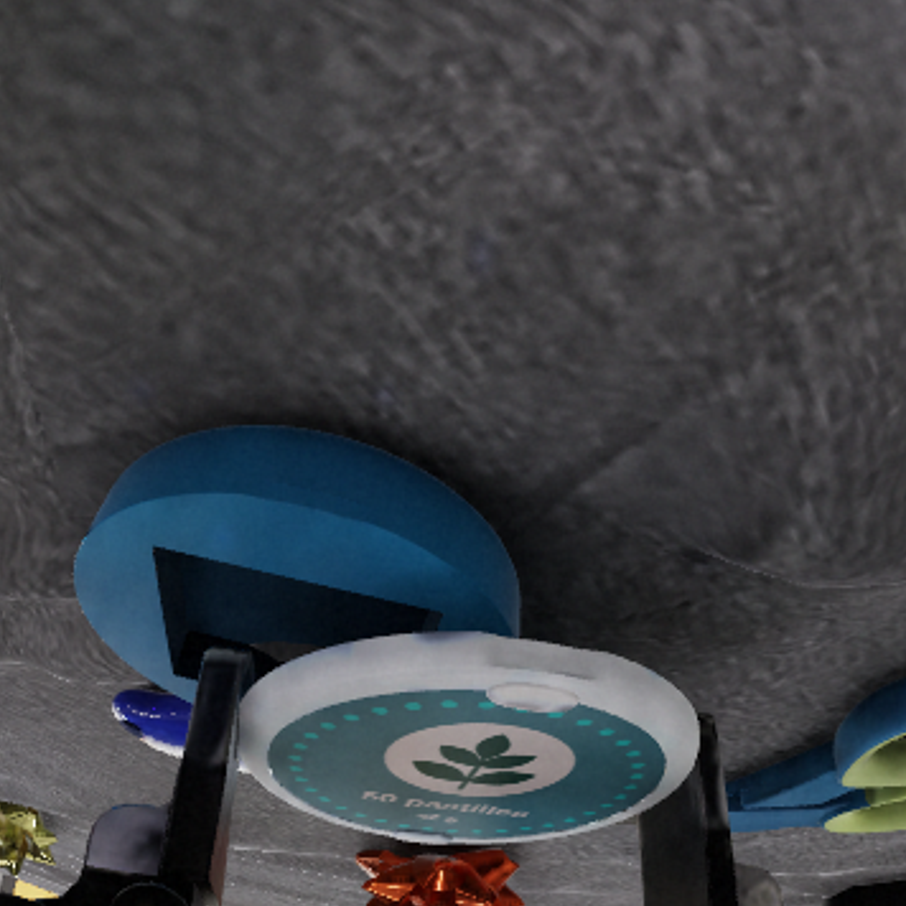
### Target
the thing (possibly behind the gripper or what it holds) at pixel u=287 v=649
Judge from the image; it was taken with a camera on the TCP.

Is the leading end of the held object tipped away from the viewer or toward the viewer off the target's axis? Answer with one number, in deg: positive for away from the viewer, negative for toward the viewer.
+1
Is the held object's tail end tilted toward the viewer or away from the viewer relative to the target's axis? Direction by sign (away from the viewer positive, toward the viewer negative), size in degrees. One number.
-1
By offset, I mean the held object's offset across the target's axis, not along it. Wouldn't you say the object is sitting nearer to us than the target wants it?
No
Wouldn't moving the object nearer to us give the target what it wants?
Yes
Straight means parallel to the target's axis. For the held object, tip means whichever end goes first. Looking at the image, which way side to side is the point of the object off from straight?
Left
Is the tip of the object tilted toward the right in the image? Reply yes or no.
no
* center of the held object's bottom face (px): [466, 752]
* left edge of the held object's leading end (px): [237, 726]
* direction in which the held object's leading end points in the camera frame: [0.04, -0.81, 0.59]
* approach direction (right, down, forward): [0.12, -0.81, 0.58]
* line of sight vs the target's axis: 62°
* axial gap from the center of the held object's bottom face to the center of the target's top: 11 mm
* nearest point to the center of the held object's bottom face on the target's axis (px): [273, 705]
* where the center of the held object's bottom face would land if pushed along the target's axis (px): [472, 697]
